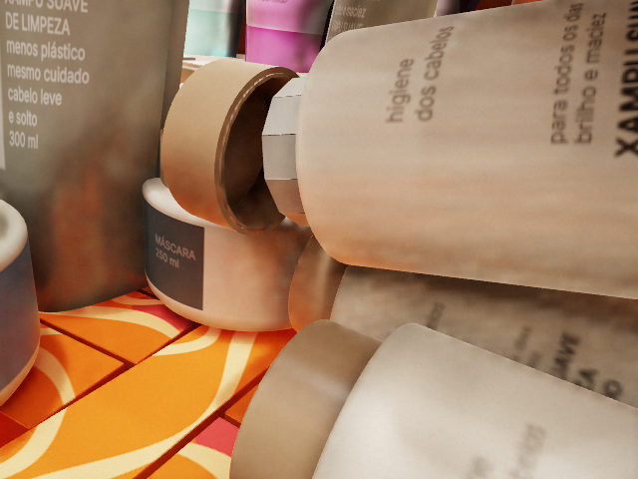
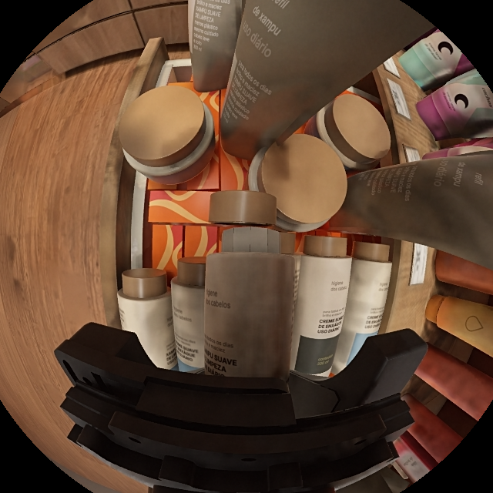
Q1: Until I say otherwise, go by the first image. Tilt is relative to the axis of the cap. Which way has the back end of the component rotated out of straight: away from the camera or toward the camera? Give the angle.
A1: Toward the camera, 4°
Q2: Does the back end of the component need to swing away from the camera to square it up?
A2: Yes
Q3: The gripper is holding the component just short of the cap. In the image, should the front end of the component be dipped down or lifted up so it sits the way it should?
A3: up
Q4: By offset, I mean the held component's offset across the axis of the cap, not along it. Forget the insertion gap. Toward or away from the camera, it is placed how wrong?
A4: Too far away from the camera
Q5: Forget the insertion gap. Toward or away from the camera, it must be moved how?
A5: Toward the camera
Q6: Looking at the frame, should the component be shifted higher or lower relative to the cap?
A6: Lower
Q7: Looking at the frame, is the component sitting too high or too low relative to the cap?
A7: Too high
